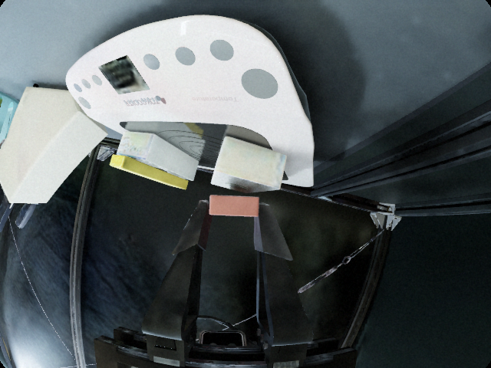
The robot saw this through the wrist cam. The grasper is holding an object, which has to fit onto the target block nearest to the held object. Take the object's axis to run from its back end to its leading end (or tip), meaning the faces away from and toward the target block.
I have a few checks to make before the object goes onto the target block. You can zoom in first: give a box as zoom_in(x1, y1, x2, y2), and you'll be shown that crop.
zoom_in(190, 140, 300, 250)
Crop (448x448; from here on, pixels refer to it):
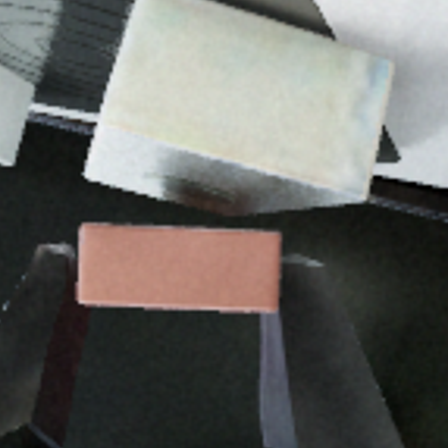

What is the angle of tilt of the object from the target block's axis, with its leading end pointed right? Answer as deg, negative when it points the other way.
-12

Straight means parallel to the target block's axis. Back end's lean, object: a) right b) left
a

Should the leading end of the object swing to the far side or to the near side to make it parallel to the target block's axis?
Far side

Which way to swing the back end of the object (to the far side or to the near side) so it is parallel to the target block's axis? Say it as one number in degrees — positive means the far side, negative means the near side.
-3

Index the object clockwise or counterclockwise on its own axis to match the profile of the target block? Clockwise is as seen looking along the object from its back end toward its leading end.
Clockwise

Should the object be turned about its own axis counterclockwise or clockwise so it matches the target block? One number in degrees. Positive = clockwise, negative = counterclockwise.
9

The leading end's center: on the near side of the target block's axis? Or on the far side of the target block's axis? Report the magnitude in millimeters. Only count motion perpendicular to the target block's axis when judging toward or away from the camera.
Unclear from this view: probably between 15.0 mm to the near side and 6.0 mm to the far side. A closer look or another angle would help.

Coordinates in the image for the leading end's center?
[181, 225]

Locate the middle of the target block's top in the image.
[189, 191]

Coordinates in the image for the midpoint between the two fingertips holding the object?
[180, 238]

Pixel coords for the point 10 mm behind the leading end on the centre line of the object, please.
[179, 285]

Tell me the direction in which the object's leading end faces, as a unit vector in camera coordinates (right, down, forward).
[0.04, -1.00, 0.06]

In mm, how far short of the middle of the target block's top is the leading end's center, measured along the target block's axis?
6.0 mm

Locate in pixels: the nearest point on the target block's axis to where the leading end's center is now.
[181, 226]
